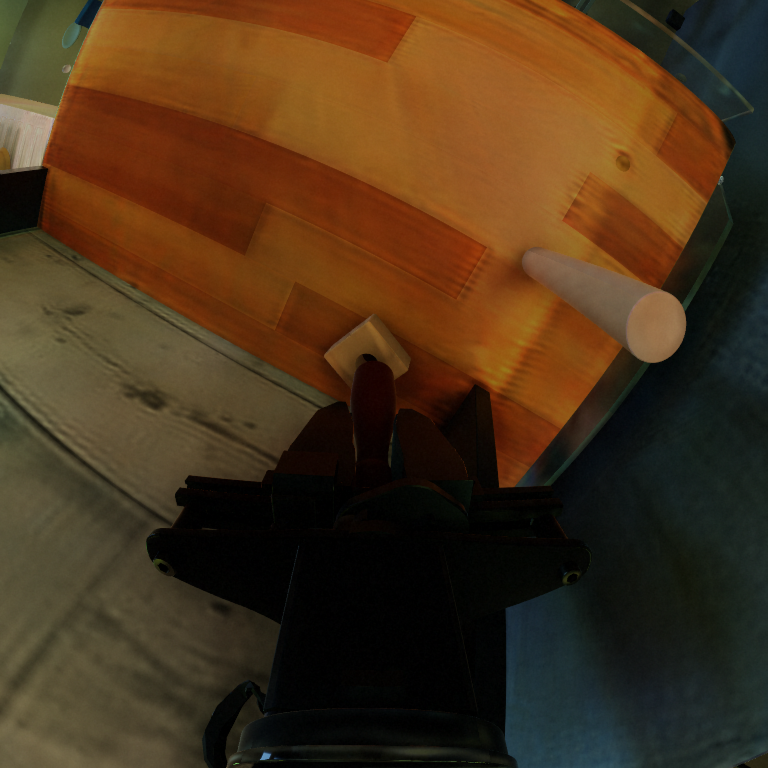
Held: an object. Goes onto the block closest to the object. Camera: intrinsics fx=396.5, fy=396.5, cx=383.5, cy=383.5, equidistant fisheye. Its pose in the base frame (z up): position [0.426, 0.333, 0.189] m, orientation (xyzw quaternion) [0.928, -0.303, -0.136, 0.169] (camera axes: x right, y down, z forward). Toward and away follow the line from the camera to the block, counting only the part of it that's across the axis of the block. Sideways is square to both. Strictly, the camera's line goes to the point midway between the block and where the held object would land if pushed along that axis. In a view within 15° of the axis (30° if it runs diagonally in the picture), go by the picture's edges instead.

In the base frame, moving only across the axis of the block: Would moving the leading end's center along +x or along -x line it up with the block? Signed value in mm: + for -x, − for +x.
6

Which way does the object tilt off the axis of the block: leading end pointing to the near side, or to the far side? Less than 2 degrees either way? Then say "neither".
Near side

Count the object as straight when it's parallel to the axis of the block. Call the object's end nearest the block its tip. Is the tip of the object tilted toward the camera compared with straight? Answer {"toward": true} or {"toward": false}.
{"toward": true}

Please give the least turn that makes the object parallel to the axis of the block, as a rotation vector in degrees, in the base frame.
[-15, 1, 0]

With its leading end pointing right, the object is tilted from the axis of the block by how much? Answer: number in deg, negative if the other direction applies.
-13

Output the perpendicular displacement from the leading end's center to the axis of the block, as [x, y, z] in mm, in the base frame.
[-5.7, 4.3, 0.0]

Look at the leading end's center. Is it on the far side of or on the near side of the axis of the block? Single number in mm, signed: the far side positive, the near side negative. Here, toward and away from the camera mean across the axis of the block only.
-3
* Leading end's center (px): (373, 376)
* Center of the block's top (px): (364, 363)
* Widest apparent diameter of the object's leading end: 40 px
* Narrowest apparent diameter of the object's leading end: 33 px
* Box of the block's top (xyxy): [322, 320, 408, 402]
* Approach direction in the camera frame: [0.15, -0.40, 0.91]
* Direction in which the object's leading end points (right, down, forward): [-0.01, -0.59, 0.81]
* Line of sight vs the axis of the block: 23 degrees
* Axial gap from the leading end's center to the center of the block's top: 16 mm
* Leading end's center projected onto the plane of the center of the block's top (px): (379, 363)
